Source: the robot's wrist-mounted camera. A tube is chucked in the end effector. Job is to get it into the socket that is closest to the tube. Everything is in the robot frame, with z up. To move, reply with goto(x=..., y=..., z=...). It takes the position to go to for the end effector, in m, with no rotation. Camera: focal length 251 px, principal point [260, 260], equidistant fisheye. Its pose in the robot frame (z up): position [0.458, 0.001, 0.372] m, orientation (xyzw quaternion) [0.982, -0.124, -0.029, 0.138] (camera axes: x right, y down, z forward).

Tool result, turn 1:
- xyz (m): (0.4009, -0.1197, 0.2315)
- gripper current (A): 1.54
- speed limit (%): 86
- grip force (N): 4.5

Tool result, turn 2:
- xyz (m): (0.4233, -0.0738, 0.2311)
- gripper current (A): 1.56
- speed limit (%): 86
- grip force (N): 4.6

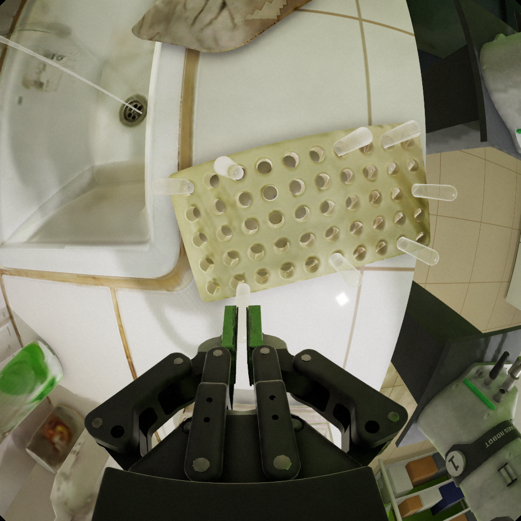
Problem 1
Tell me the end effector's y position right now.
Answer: -0.0738 m
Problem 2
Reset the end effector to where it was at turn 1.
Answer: goto(x=0.4009, y=-0.1197, z=0.2315)
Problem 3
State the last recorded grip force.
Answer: 4.6 N
